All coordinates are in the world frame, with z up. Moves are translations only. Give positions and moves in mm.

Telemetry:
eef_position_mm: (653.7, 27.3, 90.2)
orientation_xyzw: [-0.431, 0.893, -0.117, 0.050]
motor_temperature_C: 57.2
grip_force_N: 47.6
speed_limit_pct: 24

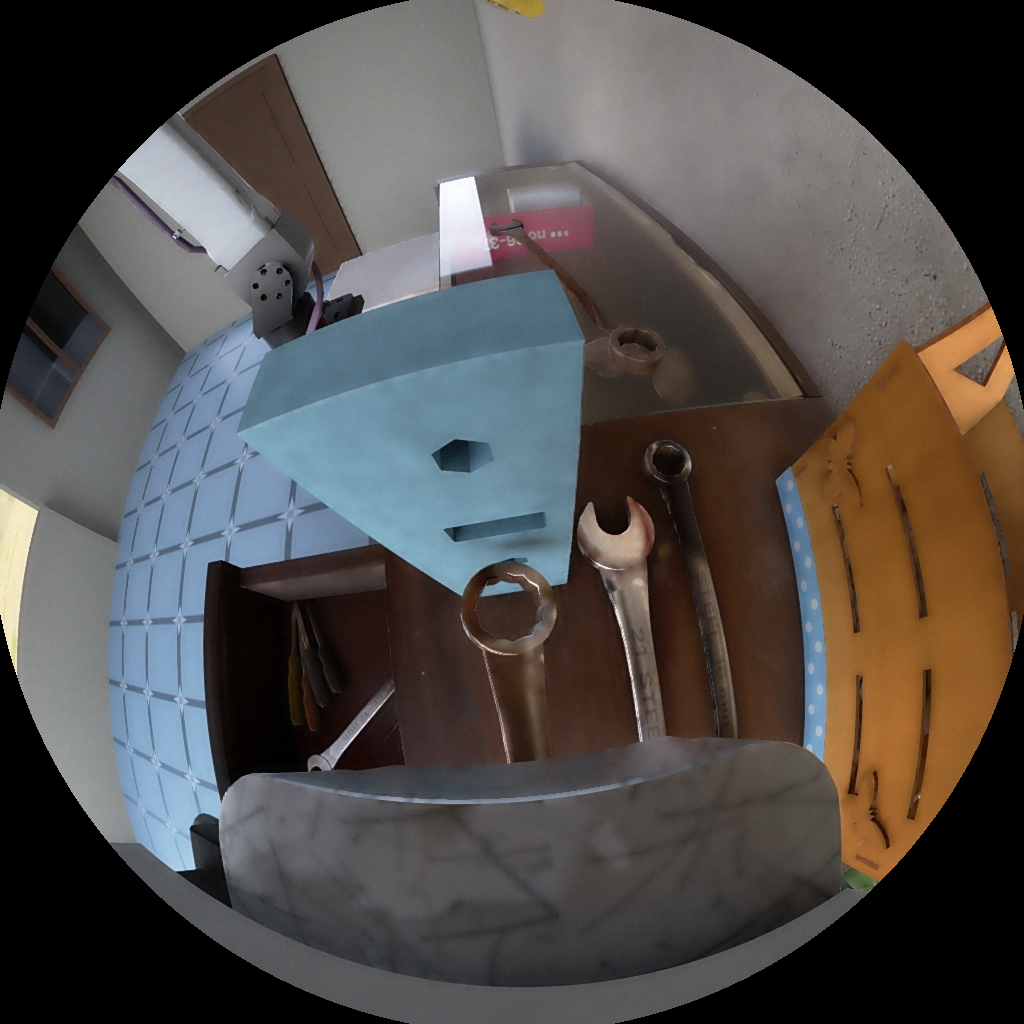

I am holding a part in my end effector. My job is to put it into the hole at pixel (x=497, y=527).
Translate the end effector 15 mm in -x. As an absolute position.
(638.7, 27.3, 90.2)
